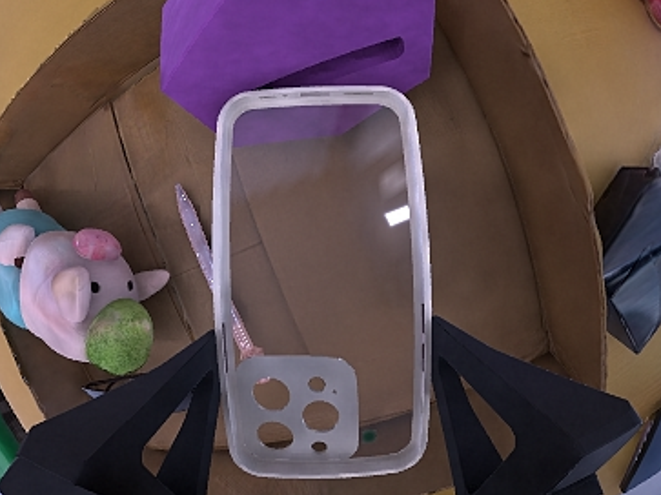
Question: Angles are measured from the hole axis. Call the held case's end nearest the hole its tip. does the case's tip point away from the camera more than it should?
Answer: no
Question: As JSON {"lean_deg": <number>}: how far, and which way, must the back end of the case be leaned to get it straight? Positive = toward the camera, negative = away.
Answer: {"lean_deg": 4.0}
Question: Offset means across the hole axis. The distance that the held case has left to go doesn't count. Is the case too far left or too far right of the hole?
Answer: left
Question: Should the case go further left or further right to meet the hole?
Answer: right
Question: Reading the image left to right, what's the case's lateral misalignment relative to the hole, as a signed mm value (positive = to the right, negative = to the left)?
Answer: -1.5 mm
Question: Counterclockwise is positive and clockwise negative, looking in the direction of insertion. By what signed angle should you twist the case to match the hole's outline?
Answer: +12.7°
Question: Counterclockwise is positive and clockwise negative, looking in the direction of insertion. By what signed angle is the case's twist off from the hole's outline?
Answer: -12.7°
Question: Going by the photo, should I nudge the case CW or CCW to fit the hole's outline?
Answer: Nudge it 12.7° CCW.
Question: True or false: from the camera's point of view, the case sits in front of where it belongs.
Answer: True
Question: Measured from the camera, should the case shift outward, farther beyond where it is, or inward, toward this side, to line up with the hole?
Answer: Outward
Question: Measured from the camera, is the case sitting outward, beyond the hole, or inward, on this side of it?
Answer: Inward
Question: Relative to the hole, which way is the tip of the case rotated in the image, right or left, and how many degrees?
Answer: Right, 14.1 degrees
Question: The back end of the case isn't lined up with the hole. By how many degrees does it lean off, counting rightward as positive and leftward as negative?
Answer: -14.1°
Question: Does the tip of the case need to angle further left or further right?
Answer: Further left
